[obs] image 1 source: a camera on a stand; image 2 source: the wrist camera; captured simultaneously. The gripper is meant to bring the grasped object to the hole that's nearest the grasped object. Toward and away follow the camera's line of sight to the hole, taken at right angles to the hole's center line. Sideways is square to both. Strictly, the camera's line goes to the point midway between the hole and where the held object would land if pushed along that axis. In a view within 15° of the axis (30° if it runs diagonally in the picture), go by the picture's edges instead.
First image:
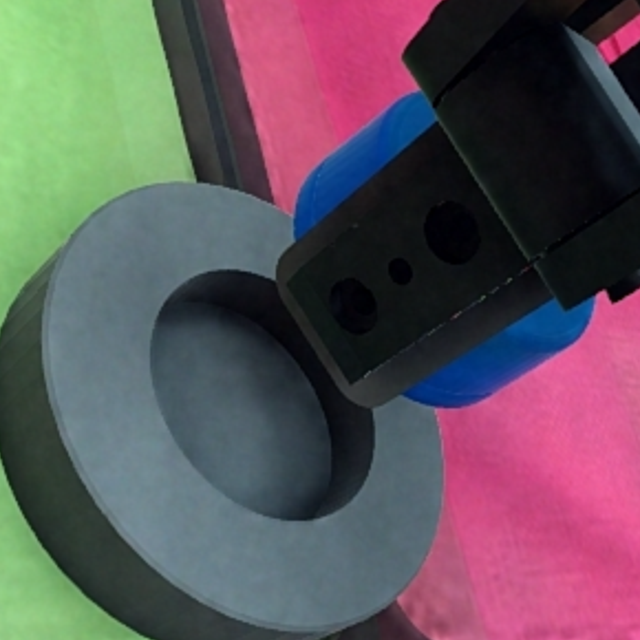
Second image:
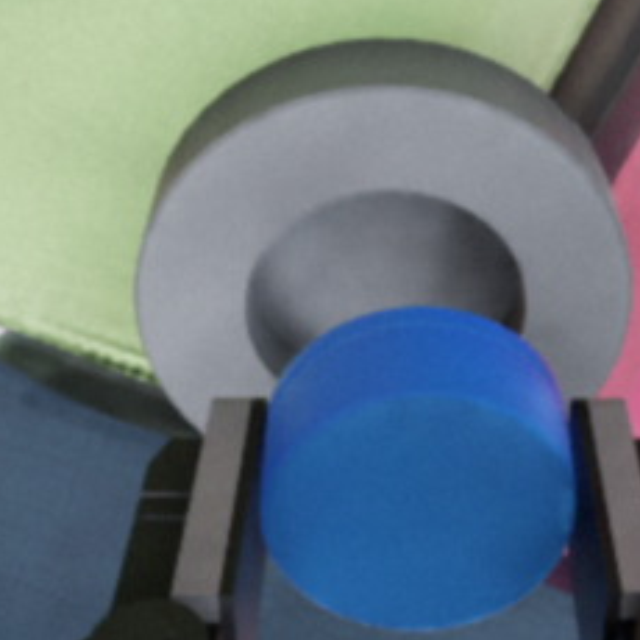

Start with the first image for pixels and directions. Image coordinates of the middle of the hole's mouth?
(270, 391)

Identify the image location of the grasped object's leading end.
(403, 281)

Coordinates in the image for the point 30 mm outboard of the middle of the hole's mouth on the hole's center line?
(396, 304)

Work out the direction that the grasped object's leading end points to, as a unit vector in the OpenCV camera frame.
[-0.62, 0.40, 0.67]

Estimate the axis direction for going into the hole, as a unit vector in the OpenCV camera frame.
[-0.63, 0.40, 0.67]

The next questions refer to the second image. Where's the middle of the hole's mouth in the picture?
(387, 311)

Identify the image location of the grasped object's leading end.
(417, 425)

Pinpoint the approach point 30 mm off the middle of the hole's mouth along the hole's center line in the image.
(388, 437)

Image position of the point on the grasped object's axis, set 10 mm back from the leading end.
(418, 474)

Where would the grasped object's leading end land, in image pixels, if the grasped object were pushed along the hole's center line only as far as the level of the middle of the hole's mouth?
(412, 298)

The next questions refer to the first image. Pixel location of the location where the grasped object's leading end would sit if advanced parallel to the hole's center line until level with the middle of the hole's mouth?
(277, 370)

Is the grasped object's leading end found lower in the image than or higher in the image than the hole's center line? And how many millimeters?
higher, 2 mm

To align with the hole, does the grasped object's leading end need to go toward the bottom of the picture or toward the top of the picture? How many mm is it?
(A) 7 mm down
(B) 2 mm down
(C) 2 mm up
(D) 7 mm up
B

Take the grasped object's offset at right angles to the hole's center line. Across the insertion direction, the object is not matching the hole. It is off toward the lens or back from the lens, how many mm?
Back from the lens, 4 mm.

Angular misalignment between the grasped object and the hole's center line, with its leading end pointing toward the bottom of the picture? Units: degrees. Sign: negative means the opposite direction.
0

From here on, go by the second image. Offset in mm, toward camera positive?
2 mm

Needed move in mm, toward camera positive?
-2 mm
